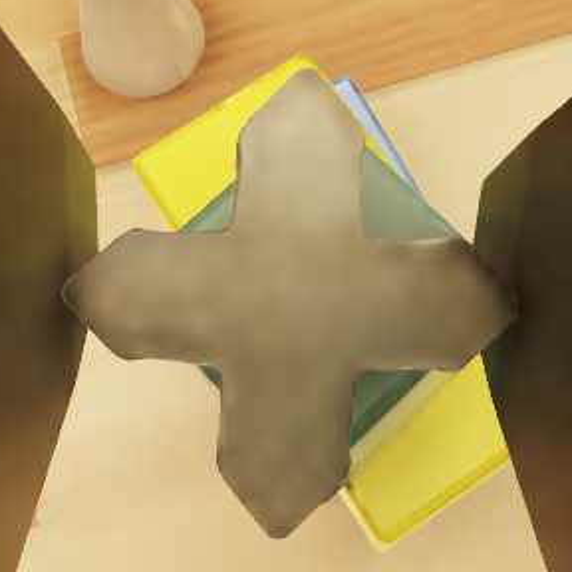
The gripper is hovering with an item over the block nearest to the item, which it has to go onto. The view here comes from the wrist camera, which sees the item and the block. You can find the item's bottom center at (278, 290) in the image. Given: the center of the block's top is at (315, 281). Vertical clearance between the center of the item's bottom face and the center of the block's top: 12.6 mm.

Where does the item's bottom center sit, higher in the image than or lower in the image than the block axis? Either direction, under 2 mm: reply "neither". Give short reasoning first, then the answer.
Bottom at (278, 290), block at (315, 281)
Gap along the axis ≈ 12.6 mm
Pushed straight on, it lands at (285, 320)
Its miss has a component of 38.3 px down in the image
Scale that way ≈ 9.59 px/mm
Offset = 38.3 / 9.59 = 4.0 mm
Answer: Lower
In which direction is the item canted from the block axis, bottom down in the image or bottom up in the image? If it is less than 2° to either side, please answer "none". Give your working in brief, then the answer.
Bottom at (278, 290)
20 mm back along its center line: (288, 296)
If it were straight, that would be at (263, 228)
The difference has a component of 66.5 px down in the image
At about 12.77 px/mm, that's 66.5 / 12.77 = 5.2 mm
Its rear end leans asin(5.2 / 20) = 15° that way, so its bottom points up in the image
Answer: Up
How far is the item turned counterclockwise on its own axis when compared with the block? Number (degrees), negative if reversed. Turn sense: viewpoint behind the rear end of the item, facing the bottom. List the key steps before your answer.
Across its bottom, its midline runs from (177, 384) to (377, 199)
Matched to the block, that would run from (178, 385) to (376, 198)
So it's rolled about 1° clockwise
Answer: -1
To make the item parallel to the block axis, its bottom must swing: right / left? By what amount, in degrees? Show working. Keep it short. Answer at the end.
Bottom at (278, 290)
20 mm back along its center line: (288, 296)
If it were straight, that would be at (263, 228)
The difference has a component of 24.2 px right
At about 13.14 px/mm, that's 24.2 / 13.14 = 1.8 mm
Its rear end leans asin(1.8 / 20) = 5° that way, so its bottom points left
Answer: Right, 5°
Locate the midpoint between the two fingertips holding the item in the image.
(273, 223)
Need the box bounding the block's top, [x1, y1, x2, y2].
[117, 97, 518, 488]
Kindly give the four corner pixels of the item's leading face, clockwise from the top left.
(90, 287), (290, 105), (465, 294), (266, 482)
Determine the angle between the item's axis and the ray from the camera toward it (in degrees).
3°
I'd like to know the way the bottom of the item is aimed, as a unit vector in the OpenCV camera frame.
[-0.02, 0.10, 0.99]
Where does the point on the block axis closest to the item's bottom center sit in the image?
(311, 248)
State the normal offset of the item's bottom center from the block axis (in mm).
5.0 mm
